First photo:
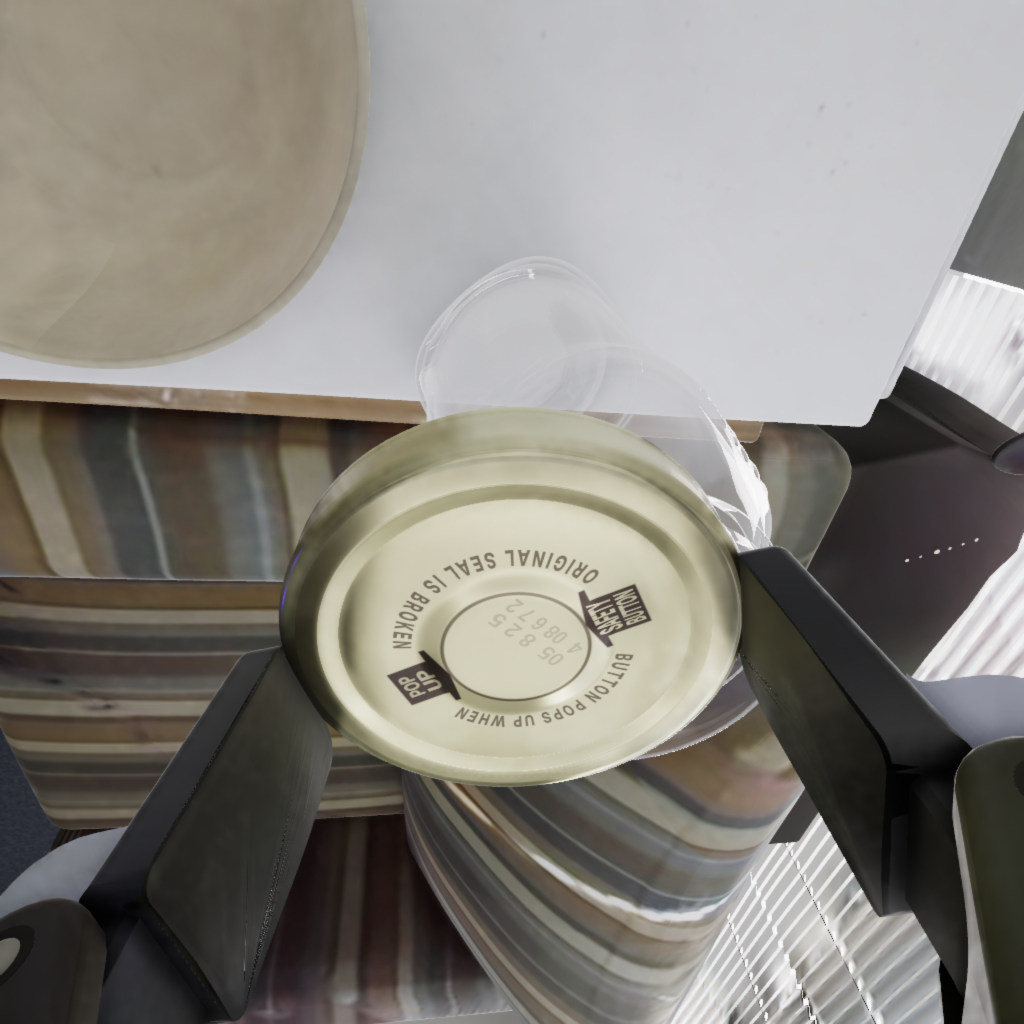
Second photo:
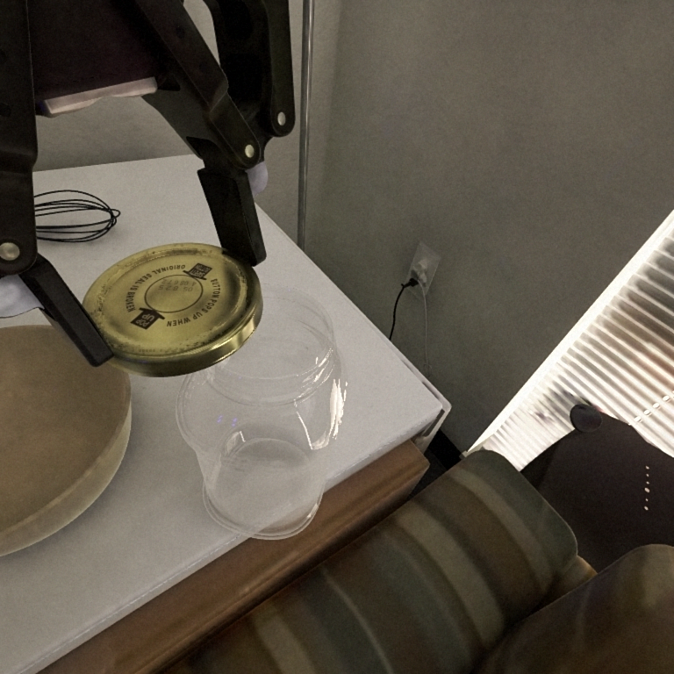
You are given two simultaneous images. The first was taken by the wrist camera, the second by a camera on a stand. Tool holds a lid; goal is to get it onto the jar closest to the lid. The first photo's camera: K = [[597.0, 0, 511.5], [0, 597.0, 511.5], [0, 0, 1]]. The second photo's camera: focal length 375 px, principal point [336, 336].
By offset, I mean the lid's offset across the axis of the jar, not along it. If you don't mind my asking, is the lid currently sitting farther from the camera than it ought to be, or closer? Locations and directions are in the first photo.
closer
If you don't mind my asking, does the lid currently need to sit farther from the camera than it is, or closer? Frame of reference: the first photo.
farther
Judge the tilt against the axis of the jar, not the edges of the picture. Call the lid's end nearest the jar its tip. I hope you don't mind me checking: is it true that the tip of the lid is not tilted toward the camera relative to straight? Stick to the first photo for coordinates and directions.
Yes
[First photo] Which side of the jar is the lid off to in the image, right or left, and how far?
Left, 19 mm
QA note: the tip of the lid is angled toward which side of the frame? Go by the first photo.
Right
